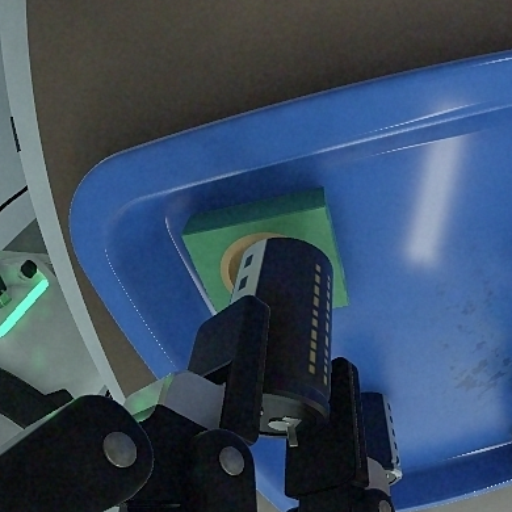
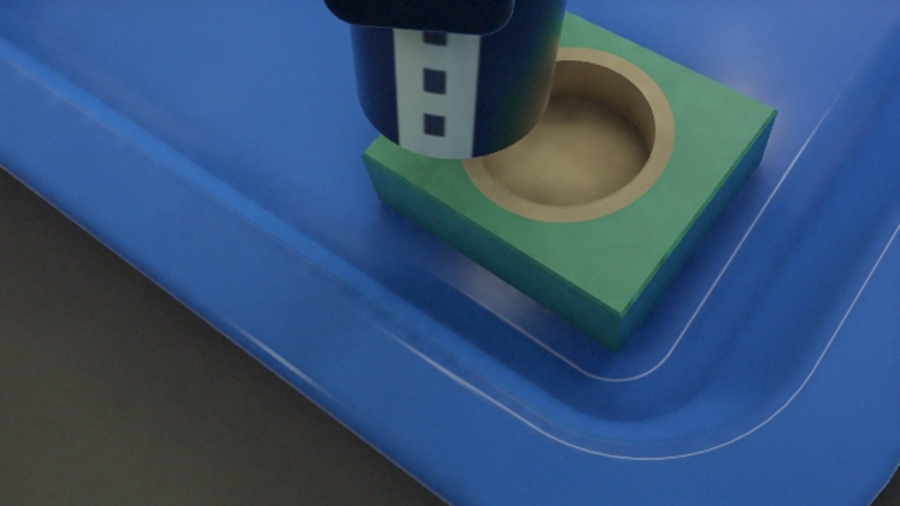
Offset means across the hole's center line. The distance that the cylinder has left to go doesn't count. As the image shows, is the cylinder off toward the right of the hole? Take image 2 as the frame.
No

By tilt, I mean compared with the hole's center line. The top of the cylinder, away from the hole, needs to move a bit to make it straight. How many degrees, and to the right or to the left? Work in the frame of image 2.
9.1° to the left

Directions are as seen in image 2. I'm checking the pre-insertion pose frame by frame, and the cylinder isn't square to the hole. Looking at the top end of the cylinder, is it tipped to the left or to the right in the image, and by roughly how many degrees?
To the right, about 9.1°

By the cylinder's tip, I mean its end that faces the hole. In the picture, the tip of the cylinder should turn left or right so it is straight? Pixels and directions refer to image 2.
right

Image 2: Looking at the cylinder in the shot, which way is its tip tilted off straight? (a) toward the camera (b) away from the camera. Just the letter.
a

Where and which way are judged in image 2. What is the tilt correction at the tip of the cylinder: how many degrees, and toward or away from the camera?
1.8° away from the camera

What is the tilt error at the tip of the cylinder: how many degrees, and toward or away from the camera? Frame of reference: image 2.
1.8° toward the camera

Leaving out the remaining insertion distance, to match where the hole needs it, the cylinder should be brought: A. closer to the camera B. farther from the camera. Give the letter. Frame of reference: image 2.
B
